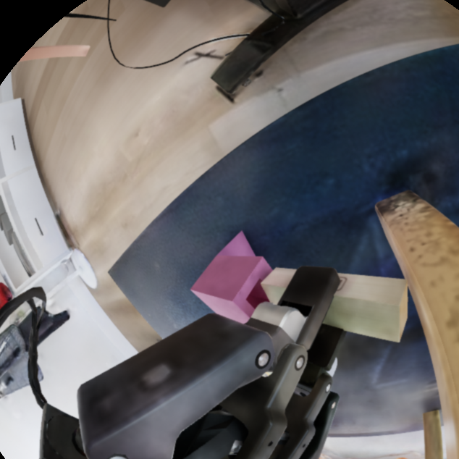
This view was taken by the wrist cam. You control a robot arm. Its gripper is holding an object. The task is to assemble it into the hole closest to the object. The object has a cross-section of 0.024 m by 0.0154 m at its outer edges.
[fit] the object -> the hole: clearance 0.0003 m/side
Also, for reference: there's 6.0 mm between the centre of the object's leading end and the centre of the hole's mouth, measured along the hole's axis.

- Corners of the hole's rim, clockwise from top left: x=259, y=277, x=278, y=301, x=267, y=321, x=245, y=299
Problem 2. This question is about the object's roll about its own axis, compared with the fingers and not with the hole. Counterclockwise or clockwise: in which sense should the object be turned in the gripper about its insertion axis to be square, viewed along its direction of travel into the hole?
Counterclockwise
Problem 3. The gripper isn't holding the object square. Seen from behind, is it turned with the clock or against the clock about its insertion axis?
It's turned with the clock.
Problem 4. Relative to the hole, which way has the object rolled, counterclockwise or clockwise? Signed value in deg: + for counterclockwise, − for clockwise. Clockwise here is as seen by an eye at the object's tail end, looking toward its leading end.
-12
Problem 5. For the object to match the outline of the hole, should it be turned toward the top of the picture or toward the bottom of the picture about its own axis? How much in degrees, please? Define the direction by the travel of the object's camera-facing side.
Down, 12°
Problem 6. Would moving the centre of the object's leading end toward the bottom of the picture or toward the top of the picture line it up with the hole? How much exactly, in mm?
Down, 7.5 mm
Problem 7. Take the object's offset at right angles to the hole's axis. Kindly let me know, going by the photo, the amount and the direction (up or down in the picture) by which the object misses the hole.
Up, 7.5 mm
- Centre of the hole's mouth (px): x=263, y=300
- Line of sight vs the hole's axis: 46°
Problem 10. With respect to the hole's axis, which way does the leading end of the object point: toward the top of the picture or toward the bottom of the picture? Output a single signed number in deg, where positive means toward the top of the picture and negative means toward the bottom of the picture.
1
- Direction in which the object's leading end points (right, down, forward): [-0.69, -0.07, 0.72]
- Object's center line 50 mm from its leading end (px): x=352, y=304
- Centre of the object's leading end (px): x=275, y=290
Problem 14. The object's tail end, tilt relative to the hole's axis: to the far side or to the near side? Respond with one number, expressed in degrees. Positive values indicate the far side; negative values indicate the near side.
-1
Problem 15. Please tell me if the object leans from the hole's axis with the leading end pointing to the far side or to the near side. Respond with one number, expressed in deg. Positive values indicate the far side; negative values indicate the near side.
1
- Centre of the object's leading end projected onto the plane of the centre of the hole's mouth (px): x=268, y=289
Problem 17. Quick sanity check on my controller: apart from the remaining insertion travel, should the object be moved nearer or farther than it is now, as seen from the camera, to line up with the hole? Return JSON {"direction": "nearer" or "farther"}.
{"direction": "nearer"}
